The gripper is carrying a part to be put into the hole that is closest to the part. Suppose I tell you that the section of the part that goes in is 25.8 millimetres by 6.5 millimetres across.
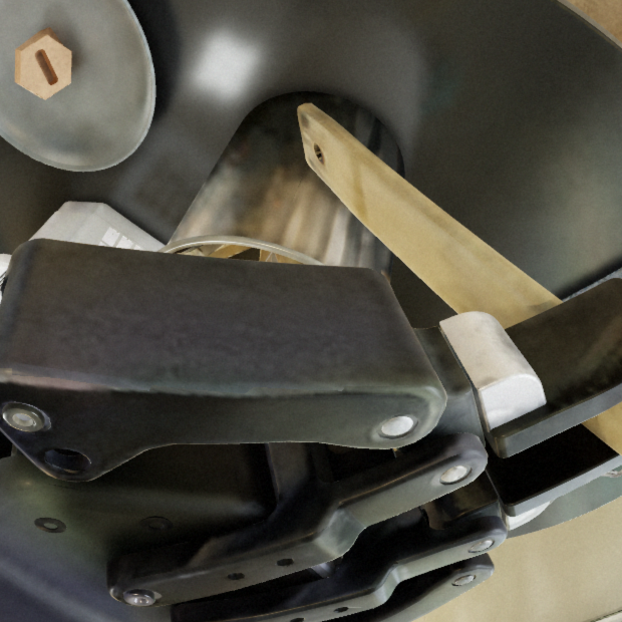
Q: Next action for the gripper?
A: Swing the part's back end 16° up in the image and 17° farther from the camera, pivoting on its leading end. Turn it 11° counterclockwise, as seen from its back end. Then push it straight in.
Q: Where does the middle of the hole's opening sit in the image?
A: (46, 67)
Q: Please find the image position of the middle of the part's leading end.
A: (306, 131)
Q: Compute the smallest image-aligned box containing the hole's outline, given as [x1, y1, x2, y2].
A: [33, 47, 59, 87]
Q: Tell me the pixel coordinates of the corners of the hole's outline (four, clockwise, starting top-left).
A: (33, 53), (43, 47), (59, 80), (50, 87)
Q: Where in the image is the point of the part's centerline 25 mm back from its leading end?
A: (334, 159)
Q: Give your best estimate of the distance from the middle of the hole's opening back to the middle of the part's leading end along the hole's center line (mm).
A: 282.4
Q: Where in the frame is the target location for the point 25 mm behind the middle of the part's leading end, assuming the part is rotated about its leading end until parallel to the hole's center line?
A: (357, 143)
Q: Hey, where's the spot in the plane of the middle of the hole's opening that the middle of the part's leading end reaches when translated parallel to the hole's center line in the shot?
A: (46, 66)
